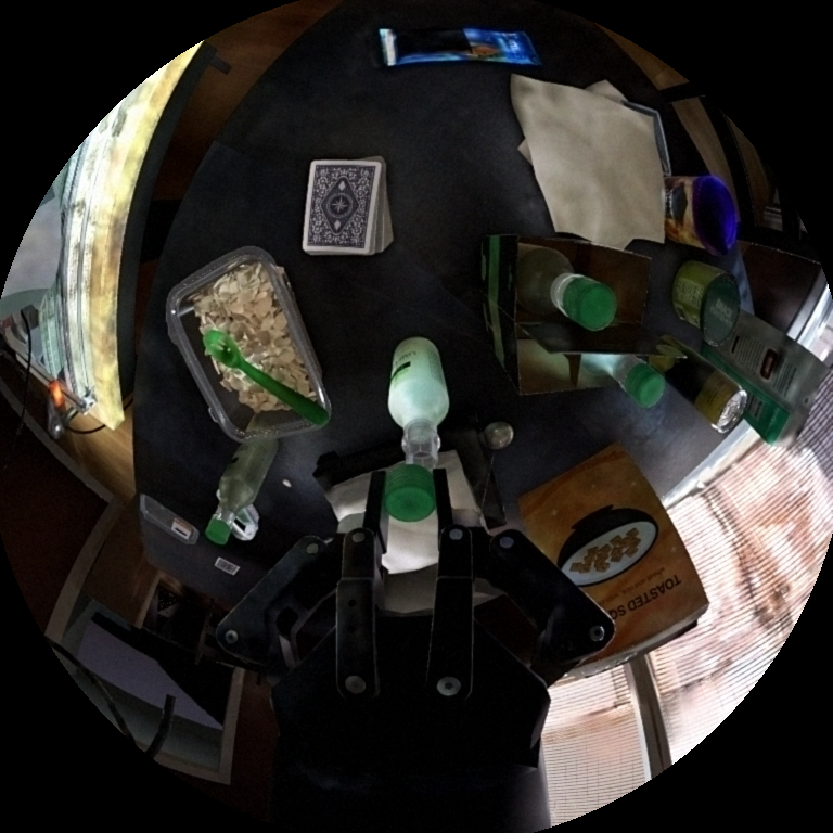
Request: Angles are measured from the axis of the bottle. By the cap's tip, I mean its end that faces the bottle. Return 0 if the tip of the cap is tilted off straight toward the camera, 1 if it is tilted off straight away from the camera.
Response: 1
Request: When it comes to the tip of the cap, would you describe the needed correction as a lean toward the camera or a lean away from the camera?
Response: Toward
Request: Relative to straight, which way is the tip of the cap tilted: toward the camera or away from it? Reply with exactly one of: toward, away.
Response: away
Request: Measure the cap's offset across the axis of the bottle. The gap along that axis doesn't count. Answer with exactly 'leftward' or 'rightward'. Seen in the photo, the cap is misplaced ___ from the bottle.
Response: leftward
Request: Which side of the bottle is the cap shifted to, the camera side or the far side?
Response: The camera side, 12.9 mm.
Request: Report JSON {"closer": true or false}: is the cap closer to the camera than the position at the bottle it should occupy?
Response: {"closer": true}
